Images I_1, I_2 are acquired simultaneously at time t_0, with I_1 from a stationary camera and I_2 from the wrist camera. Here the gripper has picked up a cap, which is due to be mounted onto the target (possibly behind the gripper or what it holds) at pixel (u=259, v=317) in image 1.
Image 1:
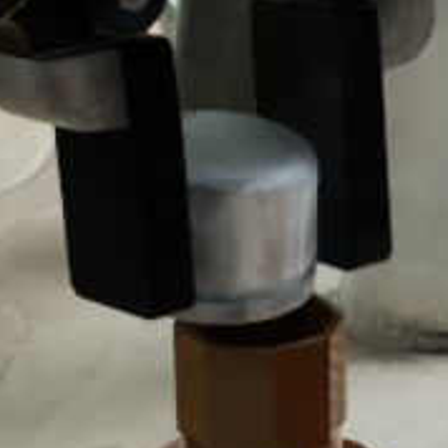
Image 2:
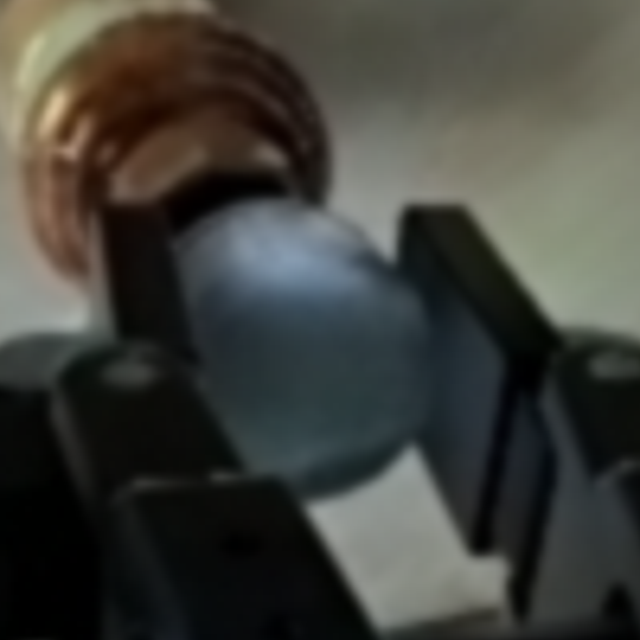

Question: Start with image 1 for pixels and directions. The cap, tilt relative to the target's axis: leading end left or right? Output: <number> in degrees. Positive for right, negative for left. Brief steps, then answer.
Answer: Leading end at [210, 277]
20 mm back along its center line: [219, 146]
If it were straight, that would be at [206, 143]
The difference has a component of 12.6 px right
At about 7.27 px/mm, that's 12.6 / 7.27 = 1.7 mm
Its tail end leans asin(1.7 / 20) = 5° that way, so its leading end points left
=> -5

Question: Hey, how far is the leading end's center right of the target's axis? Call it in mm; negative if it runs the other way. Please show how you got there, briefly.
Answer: Leading end at [210, 277], target at [259, 317]
Gap along the axis ≈ 4.8 mm
Pushed straight on, it lands at [211, 308]
Its miss has a component of 47.2 px left
Scale that way ≈ 7.09 px/mm
Offset = 47.2 / 7.09 = 6.7 mm
=> -6.7

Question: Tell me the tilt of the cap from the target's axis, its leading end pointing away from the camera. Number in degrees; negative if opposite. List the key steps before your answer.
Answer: Leading end at [210, 277]
20 mm back along its center line: [219, 146]
If it were straight, that would be at [206, 143]
The difference has a component of 3.1 px towards the camera
At about 2.44 px/mm, that's 3.1 / 2.44 = 1.3 mm
Its tail end leans asin(1.3 / 20) = 4° that way, so its leading end points away from the camera
=> 4

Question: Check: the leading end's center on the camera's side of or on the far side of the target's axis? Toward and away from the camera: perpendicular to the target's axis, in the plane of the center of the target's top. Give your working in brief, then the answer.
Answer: Image 1: leading end at [210, 277], target at [259, 317]
Image 2: leading end at [270, 330], target at [235, 259]
Let g be the gap along the axis, d the offset away from image 1's camera, and s the offset to the right in image 1
s ≈ -6.7 mm
In image 1 it looks 5.8 mm out along the axis: 0.92 g + 0.4 d = 5.8
In image 2 it looks -1.1 mm across the axis (right is positive): -0.94 d - 0.35 s = -1.1
Solving: g = 4.7 mm, d = 3.7 mm
=> far side
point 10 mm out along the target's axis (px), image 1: [257, 251]
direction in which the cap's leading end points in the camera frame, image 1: [-0.06, 0.88, 0.47]
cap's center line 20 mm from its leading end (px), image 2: [306, 376]
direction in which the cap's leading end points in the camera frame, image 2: [-0.04, -0.09, 1.00]
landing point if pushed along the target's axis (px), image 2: [261, 316]
